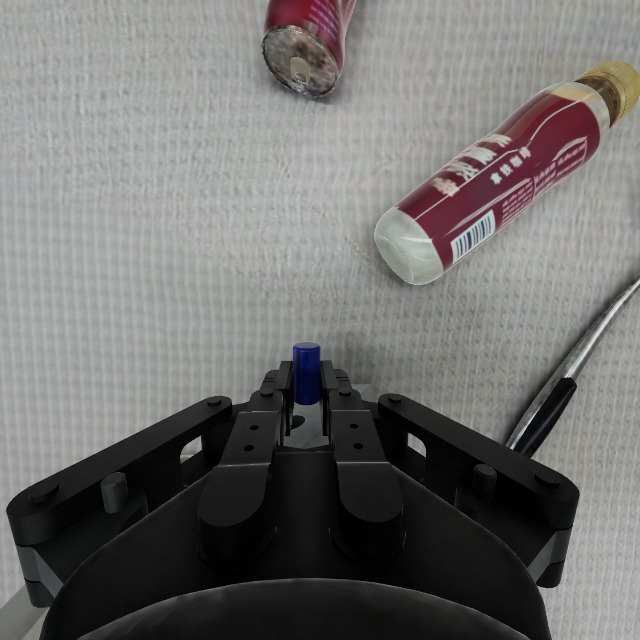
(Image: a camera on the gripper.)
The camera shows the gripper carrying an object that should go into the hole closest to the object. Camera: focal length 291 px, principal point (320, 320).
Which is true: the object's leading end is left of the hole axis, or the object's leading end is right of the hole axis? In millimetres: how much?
Right, 12.4 mm

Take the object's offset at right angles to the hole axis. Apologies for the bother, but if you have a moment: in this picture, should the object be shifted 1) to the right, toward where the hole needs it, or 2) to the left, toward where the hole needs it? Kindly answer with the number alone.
2

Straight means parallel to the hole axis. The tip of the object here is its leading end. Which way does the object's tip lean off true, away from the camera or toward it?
Away

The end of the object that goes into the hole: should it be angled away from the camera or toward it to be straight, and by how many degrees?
Toward the camera, 8°

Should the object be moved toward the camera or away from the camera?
away from the camera
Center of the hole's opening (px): (288, 423)
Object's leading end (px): (306, 399)
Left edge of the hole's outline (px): (270, 427)
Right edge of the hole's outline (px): (305, 418)
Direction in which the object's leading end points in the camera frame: [-0.01, 0.98, 0.19]
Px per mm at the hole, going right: 1.8
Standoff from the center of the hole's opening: 13.2 mm
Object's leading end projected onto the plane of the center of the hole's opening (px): (311, 422)
